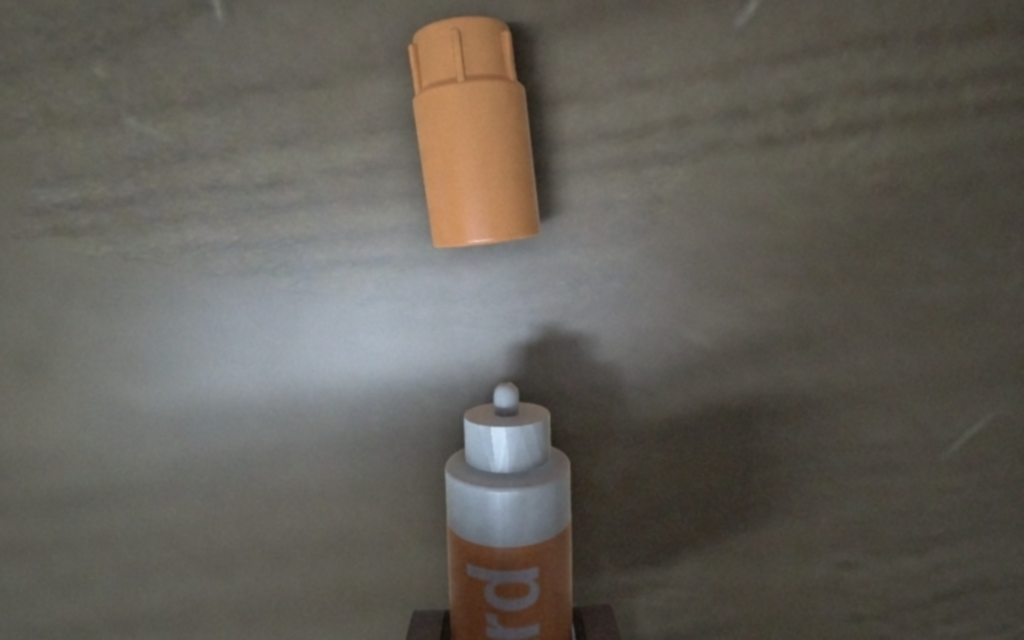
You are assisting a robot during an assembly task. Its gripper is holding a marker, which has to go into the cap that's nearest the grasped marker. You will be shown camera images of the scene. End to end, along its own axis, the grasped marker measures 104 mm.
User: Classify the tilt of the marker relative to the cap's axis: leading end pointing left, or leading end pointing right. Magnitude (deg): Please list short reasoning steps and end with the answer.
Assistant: Leading end at [506, 382]
30 mm back along its center line: [510, 577]
If it were straight, that would be at [528, 558]
The difference has a component of 19.3 px left
At about 6.44 px/mm, that's 19.3 / 6.44 = 3.0 mm
Its rear end leans asin(3.0 / 30) = 6° that way, so its leading end points right
Final answer: 6° right
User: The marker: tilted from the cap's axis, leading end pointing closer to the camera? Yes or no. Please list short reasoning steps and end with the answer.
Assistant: Leading end at [506, 382]
30 mm back along its center line: [510, 577]
If it were straight, that would be at [528, 558]
The difference has a component of 18.5 px closer to the camera
At about 4.69 px/mm, that's 18.5 / 4.69 = 3.9 mm
Its rear end leans asin(3.9 / 30) = 7° that way, so its leading end points farther from the camera
Final answer: no
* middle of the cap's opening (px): [487, 240]
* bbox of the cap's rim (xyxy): [441, 234, 532, 246]
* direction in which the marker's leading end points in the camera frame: [-0.02, -0.99, -0.10]
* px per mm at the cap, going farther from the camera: 0.4
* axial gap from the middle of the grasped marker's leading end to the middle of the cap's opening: 20.0 mm
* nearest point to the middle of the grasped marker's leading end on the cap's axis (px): [503, 363]
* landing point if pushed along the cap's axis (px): [488, 244]
